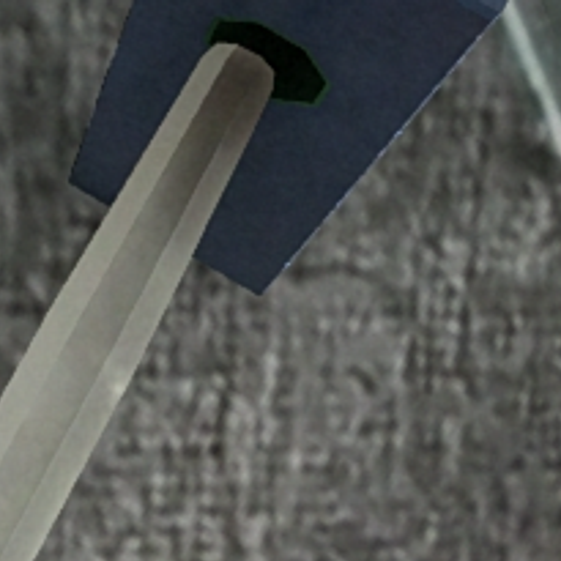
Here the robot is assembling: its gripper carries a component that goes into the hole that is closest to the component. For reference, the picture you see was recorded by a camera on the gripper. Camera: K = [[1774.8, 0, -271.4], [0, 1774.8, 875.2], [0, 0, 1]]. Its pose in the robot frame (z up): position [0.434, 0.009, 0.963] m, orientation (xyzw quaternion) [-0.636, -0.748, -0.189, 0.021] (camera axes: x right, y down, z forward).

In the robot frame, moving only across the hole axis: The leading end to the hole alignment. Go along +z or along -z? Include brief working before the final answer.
Move right ≈ 1.8 mm, along [0.34, 0.86, 0.38]
Move to the far side ≈ -0.2 mm, along [0.14, 0.35, -0.93]
z: 1.8 × 0.38 + -0.2 × -0.93 = 0.9 mm
So: +z
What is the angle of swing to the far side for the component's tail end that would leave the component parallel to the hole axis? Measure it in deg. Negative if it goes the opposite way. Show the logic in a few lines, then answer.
If it were straight, the component would be seen about 66° from end-on
It's seen about 72° from end-on
Its tail end leans 72 - 66 = 6° to the far side, so its leading end points to the near side
So: -6
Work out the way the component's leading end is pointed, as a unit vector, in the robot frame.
[-0.96, 0.28, 0.07]
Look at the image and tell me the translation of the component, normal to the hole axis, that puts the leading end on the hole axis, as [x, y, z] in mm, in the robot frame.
[0.6, 1.4, 0.9]
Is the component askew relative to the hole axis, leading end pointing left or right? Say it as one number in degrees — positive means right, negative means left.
-3
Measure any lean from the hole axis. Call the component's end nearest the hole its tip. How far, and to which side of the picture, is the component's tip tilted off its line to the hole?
3° to the left
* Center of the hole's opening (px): [266, 62]
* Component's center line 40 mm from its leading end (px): [23, 466]
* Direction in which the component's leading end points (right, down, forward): [0.46, -0.87, -0.18]
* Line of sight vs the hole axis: 66 deg
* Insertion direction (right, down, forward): [0.52, -0.85, -0.08]
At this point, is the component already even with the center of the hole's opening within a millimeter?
Yes
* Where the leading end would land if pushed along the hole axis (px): [248, 53]
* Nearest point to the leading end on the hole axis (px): [261, 70]
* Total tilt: 6 deg
